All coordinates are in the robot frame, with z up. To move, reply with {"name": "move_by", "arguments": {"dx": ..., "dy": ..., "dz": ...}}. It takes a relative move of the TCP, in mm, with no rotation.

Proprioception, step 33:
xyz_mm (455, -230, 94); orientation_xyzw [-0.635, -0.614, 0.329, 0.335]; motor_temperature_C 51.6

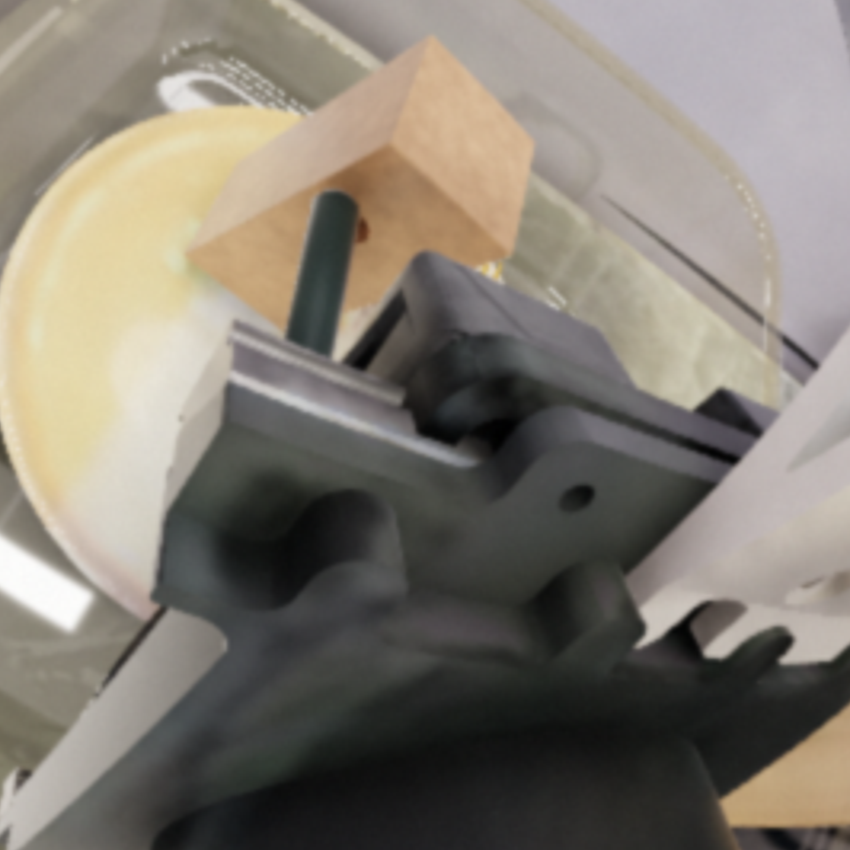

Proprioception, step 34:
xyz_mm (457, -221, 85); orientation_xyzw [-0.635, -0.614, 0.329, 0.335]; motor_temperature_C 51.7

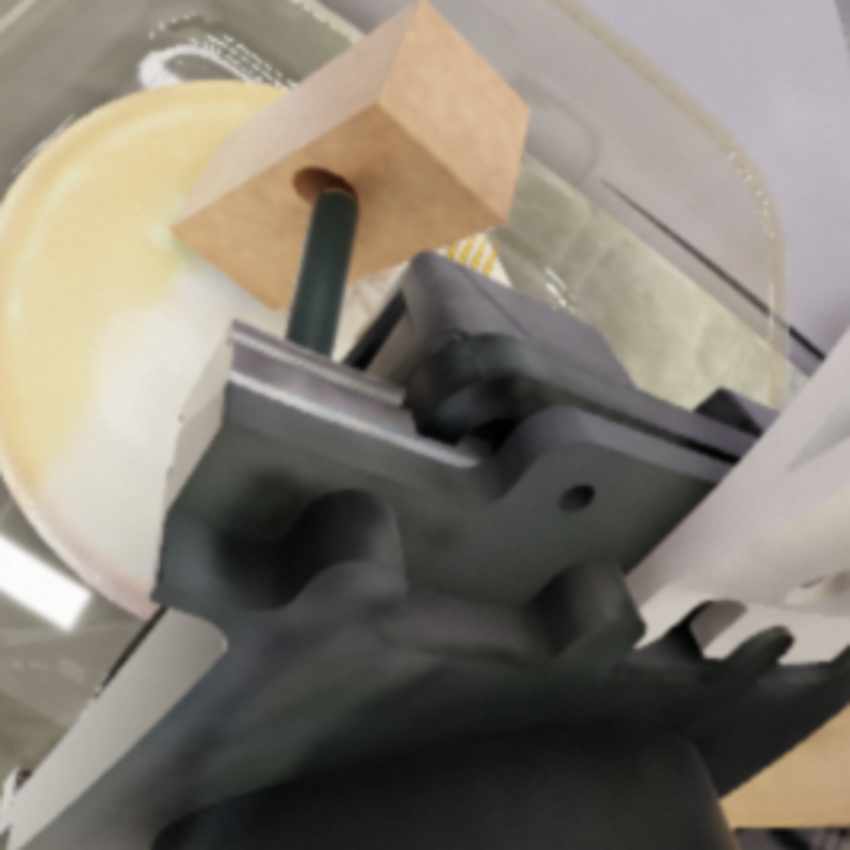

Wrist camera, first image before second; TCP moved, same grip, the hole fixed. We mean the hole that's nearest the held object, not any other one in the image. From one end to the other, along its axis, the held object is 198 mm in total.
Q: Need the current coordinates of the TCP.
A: (457, -221, 85)

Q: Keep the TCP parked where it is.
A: {"name": "move_by", "arguments": {"dx": 0, "dy": 0, "dz": 0}}

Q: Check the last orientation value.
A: [-0.635, -0.614, 0.329, 0.335]

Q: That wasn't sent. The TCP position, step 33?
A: (455, -230, 94)
